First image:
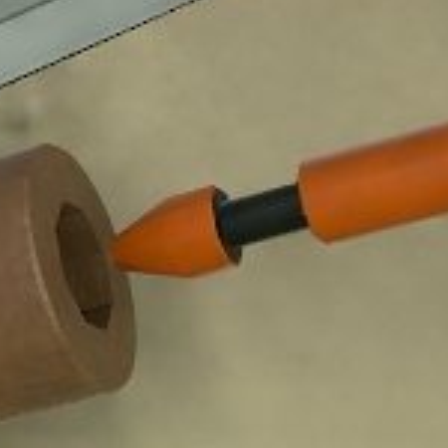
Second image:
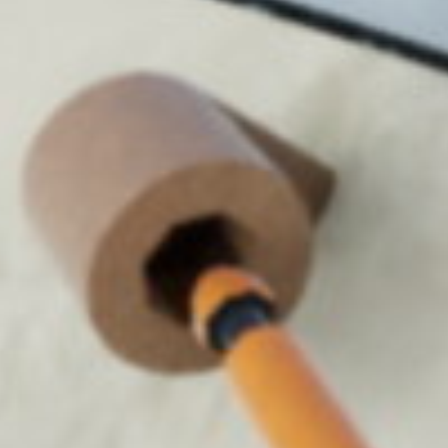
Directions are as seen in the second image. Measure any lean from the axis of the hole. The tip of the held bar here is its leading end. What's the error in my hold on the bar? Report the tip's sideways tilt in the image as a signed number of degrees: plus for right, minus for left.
3°
